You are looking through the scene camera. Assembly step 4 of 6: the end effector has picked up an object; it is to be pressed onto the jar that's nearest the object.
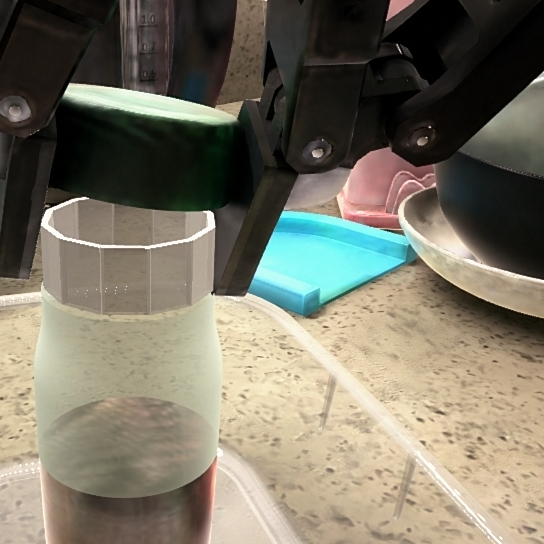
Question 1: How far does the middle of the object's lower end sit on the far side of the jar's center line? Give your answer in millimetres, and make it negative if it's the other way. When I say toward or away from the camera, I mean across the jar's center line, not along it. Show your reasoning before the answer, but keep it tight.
Leading end at (131, 185), jar at (129, 218)
Gap along the axis ≈ 6.0 mm
Pushed straight on, it lands at (131, 213)
Its miss has a component of 5.3 px farther from the camera
Scale that way ≈ 1.51 px/mm
Offset = 5.3 / 1.51 = 3.5 mm
=> +3.5
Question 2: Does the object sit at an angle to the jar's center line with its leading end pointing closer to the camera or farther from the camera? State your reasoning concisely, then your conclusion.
Leading end at (131, 185)
10 mm back along its center line: (138, 137)
If it were straight, that would be at (130, 137)
The difference has a component of 0.8 px farther from the camera
At about 1.13 px/mm, that's 0.8 / 1.13 = 0.7 mm
Its upper end leans asin(0.7 / 10) = 4° that way, so its leading end points closer to the camera
=> closer
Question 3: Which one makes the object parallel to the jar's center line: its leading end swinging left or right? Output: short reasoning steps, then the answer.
Leading end at (131, 185)
10 mm back along its center line: (138, 137)
If it were straight, that would be at (130, 137)
The difference has a component of 7.2 px right
At about 4.93 px/mm, that's 7.2 / 4.93 = 1.5 mm
Its upper end leans asin(1.5 / 10) = 9° that way, so its leading end points left
=> right
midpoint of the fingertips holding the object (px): (120, 261)
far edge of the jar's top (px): (129, 193)
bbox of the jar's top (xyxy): [40, 193, 215, 248]
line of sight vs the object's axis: 78°
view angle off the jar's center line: 72°
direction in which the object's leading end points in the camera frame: [-0.18, 0.93, 0.31]
